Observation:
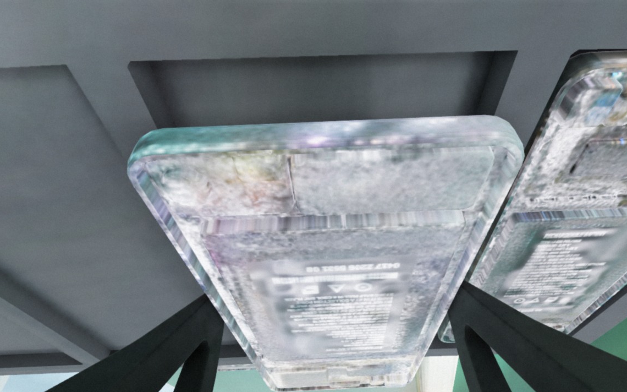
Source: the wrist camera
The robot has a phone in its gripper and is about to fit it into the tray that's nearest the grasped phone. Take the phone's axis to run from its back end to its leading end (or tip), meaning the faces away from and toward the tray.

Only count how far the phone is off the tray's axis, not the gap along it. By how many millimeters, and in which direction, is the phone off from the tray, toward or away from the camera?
4 mm toward the camera

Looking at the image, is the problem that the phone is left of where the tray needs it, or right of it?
It's right of it.

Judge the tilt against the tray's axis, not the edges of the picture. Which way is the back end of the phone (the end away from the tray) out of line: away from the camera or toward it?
Away from the camera

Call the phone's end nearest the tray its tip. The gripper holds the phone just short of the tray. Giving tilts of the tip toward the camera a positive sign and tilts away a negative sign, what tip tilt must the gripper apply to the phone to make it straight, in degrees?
-2°

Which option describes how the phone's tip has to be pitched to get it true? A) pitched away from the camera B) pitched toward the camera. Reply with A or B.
A
